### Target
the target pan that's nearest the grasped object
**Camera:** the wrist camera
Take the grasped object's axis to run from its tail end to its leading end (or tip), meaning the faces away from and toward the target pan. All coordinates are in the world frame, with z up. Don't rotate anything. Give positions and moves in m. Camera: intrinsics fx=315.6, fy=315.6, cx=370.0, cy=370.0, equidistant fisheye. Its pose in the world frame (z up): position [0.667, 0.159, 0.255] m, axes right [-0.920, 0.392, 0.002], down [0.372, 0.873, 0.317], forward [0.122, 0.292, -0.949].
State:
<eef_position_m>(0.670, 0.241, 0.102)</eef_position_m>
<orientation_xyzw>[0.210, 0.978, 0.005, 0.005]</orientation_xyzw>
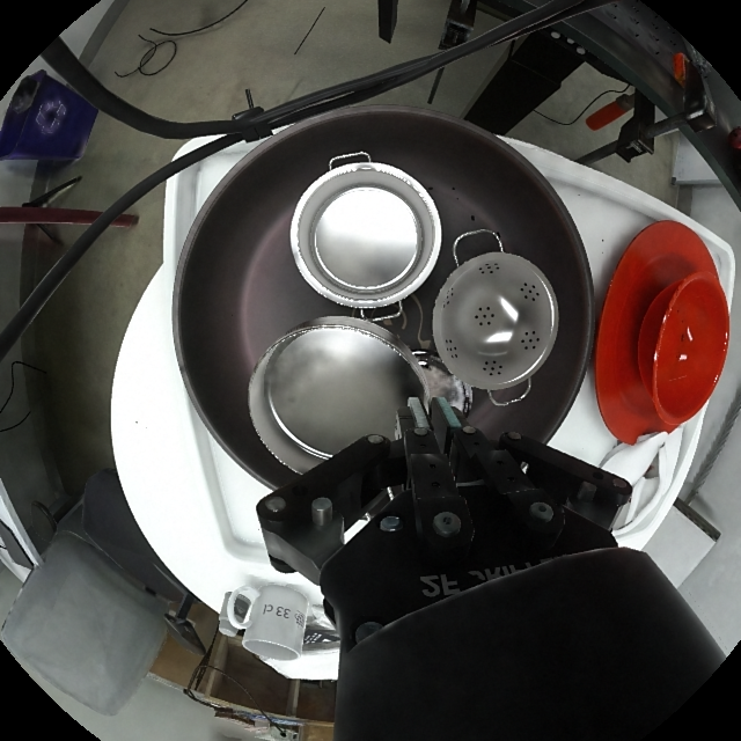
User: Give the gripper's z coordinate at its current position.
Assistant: 0.102
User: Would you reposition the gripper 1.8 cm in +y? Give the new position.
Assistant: (0.670, 0.259, 0.102)
